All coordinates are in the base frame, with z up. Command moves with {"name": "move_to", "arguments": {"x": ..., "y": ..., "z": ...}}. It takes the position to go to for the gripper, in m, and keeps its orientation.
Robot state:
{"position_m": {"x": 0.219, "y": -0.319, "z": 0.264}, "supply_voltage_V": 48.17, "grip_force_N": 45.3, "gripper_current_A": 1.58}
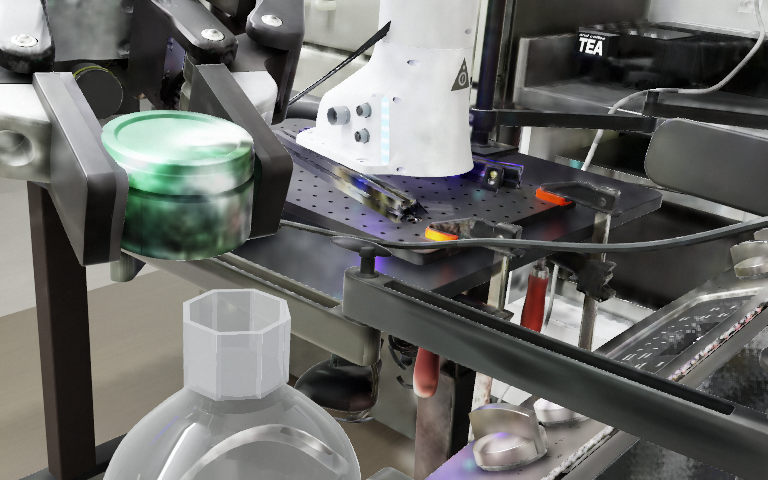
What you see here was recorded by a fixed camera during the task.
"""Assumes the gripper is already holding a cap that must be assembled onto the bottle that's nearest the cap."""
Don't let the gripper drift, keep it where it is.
{"name": "move_to", "arguments": {"x": 0.219, "y": -0.319, "z": 0.264}}

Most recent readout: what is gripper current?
1.58 A

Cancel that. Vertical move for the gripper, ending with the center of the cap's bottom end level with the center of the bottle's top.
{"name": "move_to", "arguments": {"x": 0.219, "y": -0.319, "z": 0.241}}
